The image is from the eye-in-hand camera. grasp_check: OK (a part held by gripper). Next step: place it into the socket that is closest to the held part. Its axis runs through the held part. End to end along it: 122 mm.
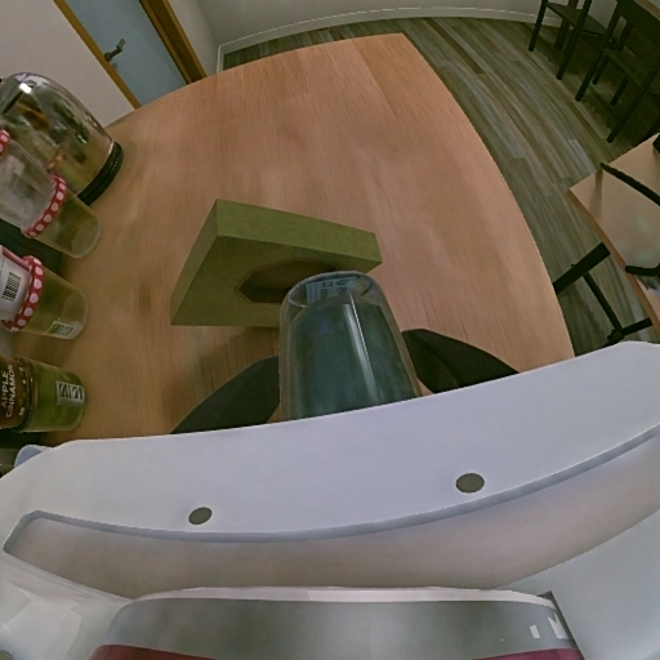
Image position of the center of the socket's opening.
(290, 284)
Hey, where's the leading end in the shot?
(329, 289)
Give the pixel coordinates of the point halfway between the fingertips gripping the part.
(343, 353)
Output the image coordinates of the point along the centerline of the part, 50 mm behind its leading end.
(347, 381)
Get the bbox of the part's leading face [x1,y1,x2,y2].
[285, 269, 372, 305]
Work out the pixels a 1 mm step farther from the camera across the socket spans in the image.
0.7
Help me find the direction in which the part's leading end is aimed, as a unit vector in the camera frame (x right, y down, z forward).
[-0.19, -0.95, 0.25]
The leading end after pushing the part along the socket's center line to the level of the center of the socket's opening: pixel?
(325, 269)
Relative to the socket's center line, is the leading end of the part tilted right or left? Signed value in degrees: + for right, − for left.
0
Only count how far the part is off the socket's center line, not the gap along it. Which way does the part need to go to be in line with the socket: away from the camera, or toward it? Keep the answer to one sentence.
It needs to go away from the camera.
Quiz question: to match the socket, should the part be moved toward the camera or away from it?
Away from it
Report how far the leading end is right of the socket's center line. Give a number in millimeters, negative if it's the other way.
21.2
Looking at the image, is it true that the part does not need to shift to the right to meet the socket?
Yes
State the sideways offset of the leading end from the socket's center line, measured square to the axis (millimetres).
24.4 mm
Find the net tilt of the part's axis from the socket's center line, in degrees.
1°
